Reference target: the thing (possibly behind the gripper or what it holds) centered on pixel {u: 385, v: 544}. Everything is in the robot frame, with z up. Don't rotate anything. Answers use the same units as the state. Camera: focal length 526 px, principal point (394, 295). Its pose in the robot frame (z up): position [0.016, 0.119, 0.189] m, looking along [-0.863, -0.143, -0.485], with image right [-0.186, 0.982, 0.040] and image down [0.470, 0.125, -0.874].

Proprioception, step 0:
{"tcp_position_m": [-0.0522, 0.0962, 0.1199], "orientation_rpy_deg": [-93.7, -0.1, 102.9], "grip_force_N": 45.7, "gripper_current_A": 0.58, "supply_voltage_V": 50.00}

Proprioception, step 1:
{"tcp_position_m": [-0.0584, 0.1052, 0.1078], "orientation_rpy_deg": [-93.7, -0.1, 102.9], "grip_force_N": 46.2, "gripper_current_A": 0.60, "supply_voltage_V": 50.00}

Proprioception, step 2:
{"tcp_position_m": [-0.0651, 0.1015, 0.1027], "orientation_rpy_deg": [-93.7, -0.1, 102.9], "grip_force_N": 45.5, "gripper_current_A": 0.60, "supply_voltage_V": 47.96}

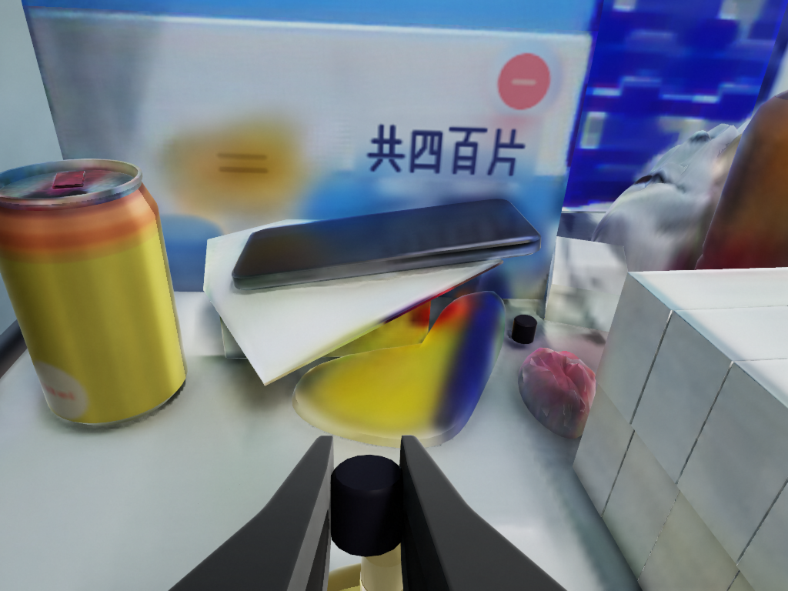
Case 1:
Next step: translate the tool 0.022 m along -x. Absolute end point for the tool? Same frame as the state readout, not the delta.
[-0.0871, 0.1015, 0.1027]
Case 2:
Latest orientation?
[-93.7, -0.1, 102.9]
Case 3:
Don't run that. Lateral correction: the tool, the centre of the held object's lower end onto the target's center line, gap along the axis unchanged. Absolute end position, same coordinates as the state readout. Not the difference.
[-0.0749, 0.1039, 0.1027]
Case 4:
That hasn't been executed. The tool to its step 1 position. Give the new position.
[-0.0584, 0.1052, 0.1078]
